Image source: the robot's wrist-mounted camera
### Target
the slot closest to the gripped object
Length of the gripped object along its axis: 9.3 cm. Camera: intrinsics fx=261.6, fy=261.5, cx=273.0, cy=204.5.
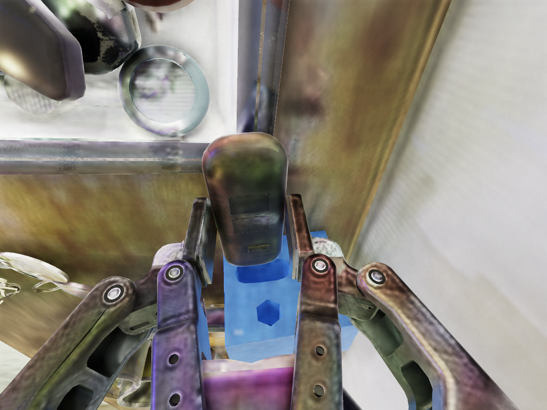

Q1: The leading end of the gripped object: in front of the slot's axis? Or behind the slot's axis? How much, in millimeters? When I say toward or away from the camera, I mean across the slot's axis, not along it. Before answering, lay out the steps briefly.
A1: Leading end at (253,259), slot at (263,271)
Gap along the axis ≈ 25.4 mm
Pushed straight in, it lands at (255,280)
Its miss has a component of 8.9 px toward the viewer
Scale that way ≈ 1.21 px/mm
Offset = 8.9 / 1.21 = 7.4 mm
Final answer: In front, 7.4 mm
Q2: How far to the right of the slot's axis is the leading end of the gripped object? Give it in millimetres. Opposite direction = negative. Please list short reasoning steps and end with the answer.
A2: Leading end at (253,259), slot at (263,271)
Gap along the axis ≈ 25.4 mm
Pushed straight in, it lands at (255,280)
Its miss has a component of 8.0 px to the left
Scale that way ≈ 1.38 px/mm
Offset = 8.0 / 1.38 = 5.8 mm
Final answer: -5.8
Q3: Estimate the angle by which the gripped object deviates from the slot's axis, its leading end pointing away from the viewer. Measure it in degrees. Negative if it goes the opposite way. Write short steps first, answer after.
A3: If it were straight, the gripped object would be seen about 36° from end-on
It's seen about 29° from end-on
Its back end leans 36 - 29 = 7° toward the viewer, so its leading end points away from the viewer
Final answer: 7
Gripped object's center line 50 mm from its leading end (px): (249,210)
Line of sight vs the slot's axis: 33°
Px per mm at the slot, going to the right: 1.4
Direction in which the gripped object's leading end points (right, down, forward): [-0.01, 0.66, 0.75]
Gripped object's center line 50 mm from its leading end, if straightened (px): (248,202)
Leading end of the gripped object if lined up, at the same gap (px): (261,249)
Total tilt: 6°
